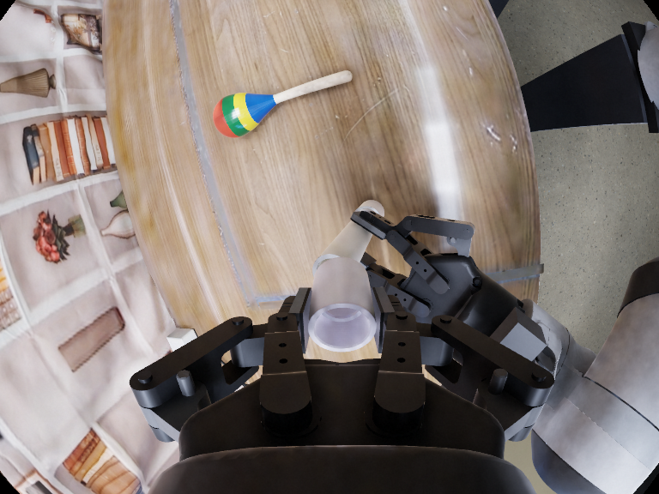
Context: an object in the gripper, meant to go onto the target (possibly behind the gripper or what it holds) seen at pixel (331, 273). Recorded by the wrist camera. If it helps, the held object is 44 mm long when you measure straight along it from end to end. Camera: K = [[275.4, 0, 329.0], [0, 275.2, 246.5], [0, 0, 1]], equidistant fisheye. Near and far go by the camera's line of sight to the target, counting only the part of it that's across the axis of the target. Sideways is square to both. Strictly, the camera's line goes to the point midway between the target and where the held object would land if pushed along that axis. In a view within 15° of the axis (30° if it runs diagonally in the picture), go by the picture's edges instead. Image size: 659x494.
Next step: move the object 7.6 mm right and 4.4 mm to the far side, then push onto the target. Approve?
Not yet. That move goes the wrong way. Tilt the object's rear end 16 degrees left, pivoting on its leading end. Move the object 7.6 mm left and 4.4 mm to the far side. Then slide it straight on.

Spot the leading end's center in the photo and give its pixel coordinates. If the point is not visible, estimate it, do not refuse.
(341, 280)

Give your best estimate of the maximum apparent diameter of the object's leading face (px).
54

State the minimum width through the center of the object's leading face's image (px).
45

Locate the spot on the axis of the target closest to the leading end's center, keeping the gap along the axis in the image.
(327, 279)

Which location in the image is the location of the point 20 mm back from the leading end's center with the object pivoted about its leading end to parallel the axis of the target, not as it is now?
(332, 296)

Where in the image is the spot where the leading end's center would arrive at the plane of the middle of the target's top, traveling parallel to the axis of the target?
(344, 274)
